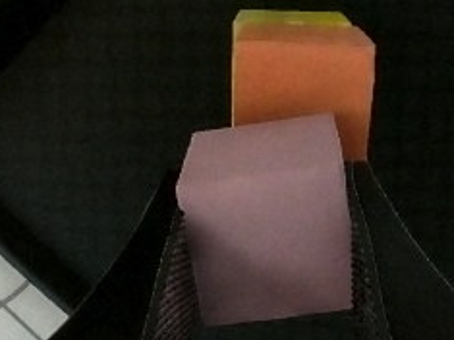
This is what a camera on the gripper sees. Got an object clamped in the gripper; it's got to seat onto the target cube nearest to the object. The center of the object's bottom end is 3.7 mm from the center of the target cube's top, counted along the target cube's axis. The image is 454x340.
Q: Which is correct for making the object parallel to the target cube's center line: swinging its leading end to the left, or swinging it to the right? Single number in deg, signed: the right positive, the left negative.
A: 1
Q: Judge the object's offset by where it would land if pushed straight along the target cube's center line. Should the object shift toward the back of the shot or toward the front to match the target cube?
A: Toward the front
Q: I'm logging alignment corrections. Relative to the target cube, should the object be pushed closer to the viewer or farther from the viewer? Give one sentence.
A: It should be pushed closer to the viewer.
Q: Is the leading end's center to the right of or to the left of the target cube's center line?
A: left
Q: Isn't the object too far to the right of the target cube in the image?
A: No
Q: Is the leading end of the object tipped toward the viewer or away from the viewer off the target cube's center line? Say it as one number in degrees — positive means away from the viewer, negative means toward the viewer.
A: -4
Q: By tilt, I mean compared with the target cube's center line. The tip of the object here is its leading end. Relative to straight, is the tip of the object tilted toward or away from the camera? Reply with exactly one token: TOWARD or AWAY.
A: TOWARD
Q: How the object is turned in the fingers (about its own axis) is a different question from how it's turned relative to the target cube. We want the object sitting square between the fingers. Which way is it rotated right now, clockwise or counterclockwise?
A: Right now it's rotated counterclockwise, by 6°.
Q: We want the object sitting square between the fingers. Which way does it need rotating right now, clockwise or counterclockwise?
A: It needs rotating clockwise, by 6°.
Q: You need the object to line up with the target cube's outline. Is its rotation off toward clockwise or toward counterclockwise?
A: It's off toward counterclockwise.
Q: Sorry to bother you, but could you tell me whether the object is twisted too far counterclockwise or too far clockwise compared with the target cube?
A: Counterclockwise
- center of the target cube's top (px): [302, 111]
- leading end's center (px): [272, 186]
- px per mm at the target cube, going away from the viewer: 4.0
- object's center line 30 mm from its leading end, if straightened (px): [269, 234]
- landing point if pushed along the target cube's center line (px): [272, 181]
